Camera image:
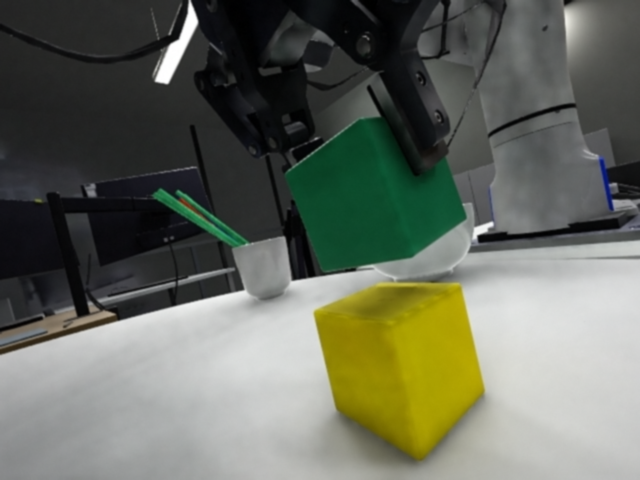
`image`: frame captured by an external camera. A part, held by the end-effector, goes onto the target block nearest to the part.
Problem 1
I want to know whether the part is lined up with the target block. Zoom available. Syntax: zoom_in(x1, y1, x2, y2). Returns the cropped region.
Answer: zoom_in(240, 130, 590, 480)
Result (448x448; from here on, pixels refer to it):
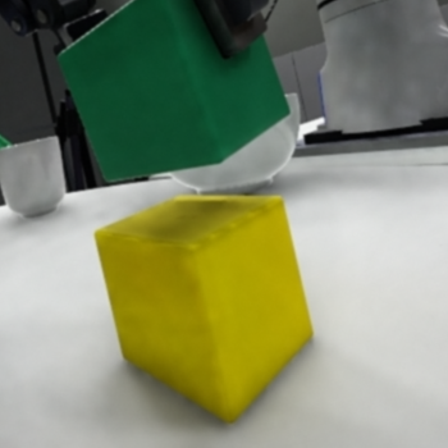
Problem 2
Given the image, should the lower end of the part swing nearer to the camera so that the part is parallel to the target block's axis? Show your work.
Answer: If it were straight, the part would be seen about 84° from end-on
It's seen about 80° from end-on
Its top leans 84 - 80 = 4° nearer to the camera, so its lower end points further from the camera
Final answer: yes
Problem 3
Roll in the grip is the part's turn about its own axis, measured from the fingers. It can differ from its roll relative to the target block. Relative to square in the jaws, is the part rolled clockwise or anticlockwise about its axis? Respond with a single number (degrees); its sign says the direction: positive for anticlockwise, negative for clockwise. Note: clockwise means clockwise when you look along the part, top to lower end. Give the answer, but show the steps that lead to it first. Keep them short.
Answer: Across its lower end, its midline runs from (147, 160) to (262, 136)
Square in the fingers, that would run from (148, 160) to (262, 136)
So it's rolled about 1° anticlockwise
Final answer: 1
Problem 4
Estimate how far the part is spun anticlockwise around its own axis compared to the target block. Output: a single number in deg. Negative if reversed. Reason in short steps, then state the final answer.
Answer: Across its lower end, its midline runs from (147, 160) to (262, 136)
Matched to the target block, that would run from (150, 158) to (259, 138)
So it's rolled about 5° anticlockwise
Final answer: 5
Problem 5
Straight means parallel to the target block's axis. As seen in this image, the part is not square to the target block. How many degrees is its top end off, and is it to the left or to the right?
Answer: 7 degrees, to the left
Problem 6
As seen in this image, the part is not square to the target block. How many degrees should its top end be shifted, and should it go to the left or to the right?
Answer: 7 degrees, to the right
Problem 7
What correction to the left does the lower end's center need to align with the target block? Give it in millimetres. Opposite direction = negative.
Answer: 9.5
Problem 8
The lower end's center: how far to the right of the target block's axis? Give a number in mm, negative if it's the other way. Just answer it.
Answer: 9.5
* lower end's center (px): (196, 150)
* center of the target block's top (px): (183, 213)
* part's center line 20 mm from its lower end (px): (176, 97)
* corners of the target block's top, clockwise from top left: (90, 230), (179, 194), (284, 194), (189, 247)
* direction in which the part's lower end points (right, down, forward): [0.36, 0.93, 0.05]
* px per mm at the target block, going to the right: 2.8
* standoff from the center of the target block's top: 21.3 mm
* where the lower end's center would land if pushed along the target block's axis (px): (209, 208)
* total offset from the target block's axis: 9.5 mm
